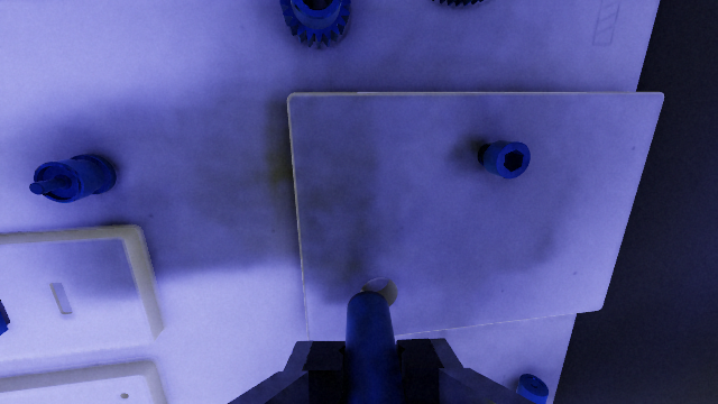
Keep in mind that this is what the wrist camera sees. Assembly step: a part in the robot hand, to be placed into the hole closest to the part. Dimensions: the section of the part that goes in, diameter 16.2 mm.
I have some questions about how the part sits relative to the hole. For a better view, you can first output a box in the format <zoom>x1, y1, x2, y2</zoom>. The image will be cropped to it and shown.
<zoom>250, 210, 430, 390</zoom>
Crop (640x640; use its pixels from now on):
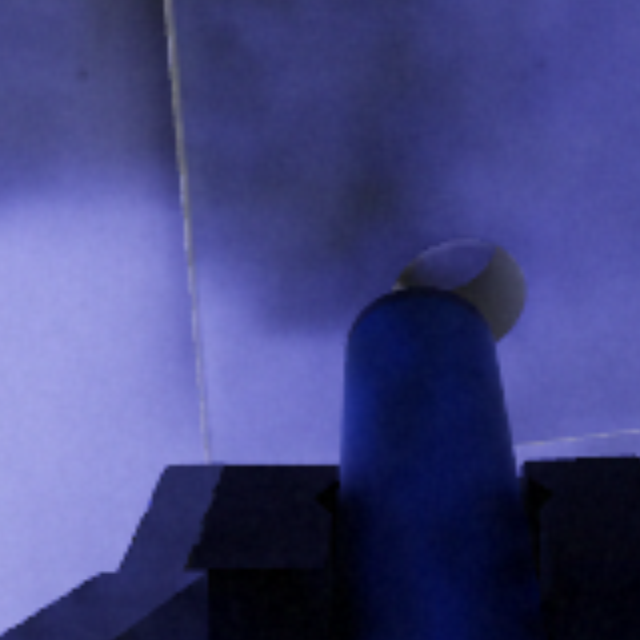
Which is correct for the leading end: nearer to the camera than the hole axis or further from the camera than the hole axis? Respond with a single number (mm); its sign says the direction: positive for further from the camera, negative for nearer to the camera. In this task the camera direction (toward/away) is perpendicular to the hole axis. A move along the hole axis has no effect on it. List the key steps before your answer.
Leading end at (420, 348), hole at (459, 300)
Gap along the axis ≈ 12.2 mm
Pushed straight in, it lands at (402, 281)
Its miss has a component of 35.4 px nearer to the camera
Scale that way ≈ 6.92 px/mm
Offset = 35.4 / 6.92 = 5.1 mm
Answer: -5.1
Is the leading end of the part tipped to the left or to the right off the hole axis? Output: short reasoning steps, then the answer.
Leading end at (420, 348)
30 mm back along its center line: (433, 598)
If it were straight, that would be at (486, 597)
The difference has a component of 51.4 px to the left
At about 12.76 px/mm, that's 51.4 / 12.76 = 4.0 mm
Its rear end leans asin(4.0 / 30) = 8° that way, so its leading end points to the right
Answer: Right
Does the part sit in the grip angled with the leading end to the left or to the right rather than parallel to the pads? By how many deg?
0°
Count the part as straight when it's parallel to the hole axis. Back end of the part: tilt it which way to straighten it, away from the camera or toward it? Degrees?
Away from the camera, 3°
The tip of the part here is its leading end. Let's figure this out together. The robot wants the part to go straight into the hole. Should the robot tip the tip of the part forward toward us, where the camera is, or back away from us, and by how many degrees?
Forward toward us, 3 degrees.
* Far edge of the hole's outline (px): (475, 354)
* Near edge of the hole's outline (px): (442, 243)
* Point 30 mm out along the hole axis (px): (528, 497)
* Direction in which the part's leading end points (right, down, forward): [0.00, -0.29, 0.96]
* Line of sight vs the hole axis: 38°
